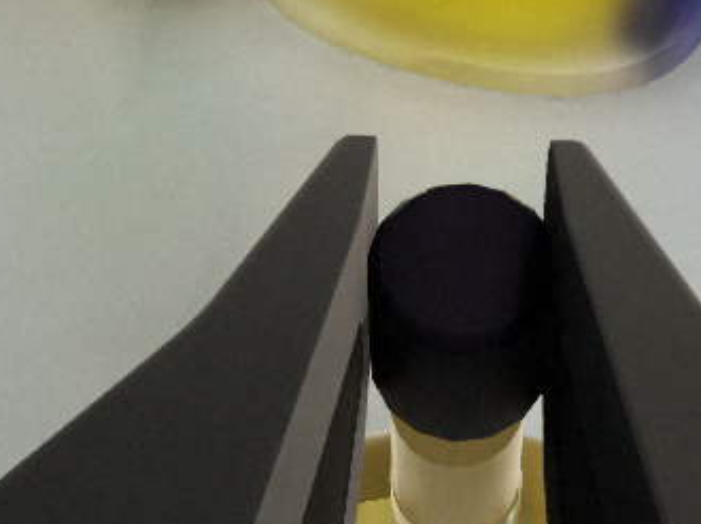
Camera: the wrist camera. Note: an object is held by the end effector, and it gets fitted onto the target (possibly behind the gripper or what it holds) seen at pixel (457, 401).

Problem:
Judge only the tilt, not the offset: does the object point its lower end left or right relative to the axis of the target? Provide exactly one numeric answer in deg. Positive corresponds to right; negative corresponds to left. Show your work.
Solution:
Lower end at [460, 354]
10 mm back along its center line: [462, 285]
If it were straight, that would be at [461, 279]
The difference has a component of 1.2 px right
At about 12.67 px/mm, that's 1.2 / 12.67 = 0.1 mm
Its tail end leans asin(0.1 / 10) = 1° that way, so its lower end points left
Answer: -1
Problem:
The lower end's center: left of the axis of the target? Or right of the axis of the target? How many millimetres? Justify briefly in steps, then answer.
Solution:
Lower end at [460, 354], target at [457, 401]
Gap along the axis ≈ 6.9 mm
Pushed straight on, it lands at [459, 402]
Its miss has a component of 1.7 px right
Scale that way ≈ 11.61 px/mm
Offset = 1.7 / 11.61 = 0.1 mm
Answer: Right, 0.1 mm
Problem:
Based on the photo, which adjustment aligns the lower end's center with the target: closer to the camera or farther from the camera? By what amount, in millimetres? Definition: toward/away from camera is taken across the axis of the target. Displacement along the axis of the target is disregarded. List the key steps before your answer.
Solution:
Lower end at [460, 354], target at [457, 401]
Gap along the axis ≈ 6.9 mm
Pushed straight on, it lands at [459, 402]
Its miss has a component of 0.8 px closer to the camera
Scale that way ≈ 10.97 px/mm
Offset = 0.8 / 10.97 = 0.1 mm
Answer: Farther, 0.1 mm
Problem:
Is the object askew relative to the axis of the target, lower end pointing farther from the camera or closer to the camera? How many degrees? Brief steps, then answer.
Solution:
If it were straight, the object would be seen about 33° from end-on
It's seen about 30° from end-on
Its tail end leans 33 - 30 = 3° closer to the camera, so its lower end points farther from the camera
Answer: Farther, 3°
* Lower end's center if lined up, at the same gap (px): [458, 353]
